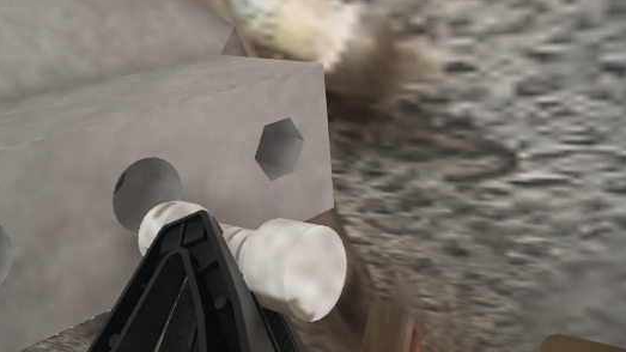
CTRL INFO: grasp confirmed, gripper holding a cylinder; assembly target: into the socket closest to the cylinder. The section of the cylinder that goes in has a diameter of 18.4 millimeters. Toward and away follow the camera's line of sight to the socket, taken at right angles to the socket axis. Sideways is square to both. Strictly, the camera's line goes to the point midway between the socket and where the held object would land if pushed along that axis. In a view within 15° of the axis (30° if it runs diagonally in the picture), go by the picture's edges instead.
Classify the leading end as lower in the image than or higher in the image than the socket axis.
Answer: lower

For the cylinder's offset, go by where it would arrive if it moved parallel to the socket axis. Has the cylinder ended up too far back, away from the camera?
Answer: Yes

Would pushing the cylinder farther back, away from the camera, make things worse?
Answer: Yes

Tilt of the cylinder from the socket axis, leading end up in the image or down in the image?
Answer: down

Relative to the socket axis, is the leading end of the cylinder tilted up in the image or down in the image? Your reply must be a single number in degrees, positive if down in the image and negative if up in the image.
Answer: 8
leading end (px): (164, 234)
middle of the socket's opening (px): (148, 195)
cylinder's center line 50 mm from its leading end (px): (309, 271)
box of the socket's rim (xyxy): [112, 157, 182, 234]
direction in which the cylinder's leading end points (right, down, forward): [-0.68, -0.03, 0.73]
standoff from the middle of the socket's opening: 3 mm
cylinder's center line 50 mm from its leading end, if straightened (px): (294, 304)
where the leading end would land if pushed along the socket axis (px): (159, 231)
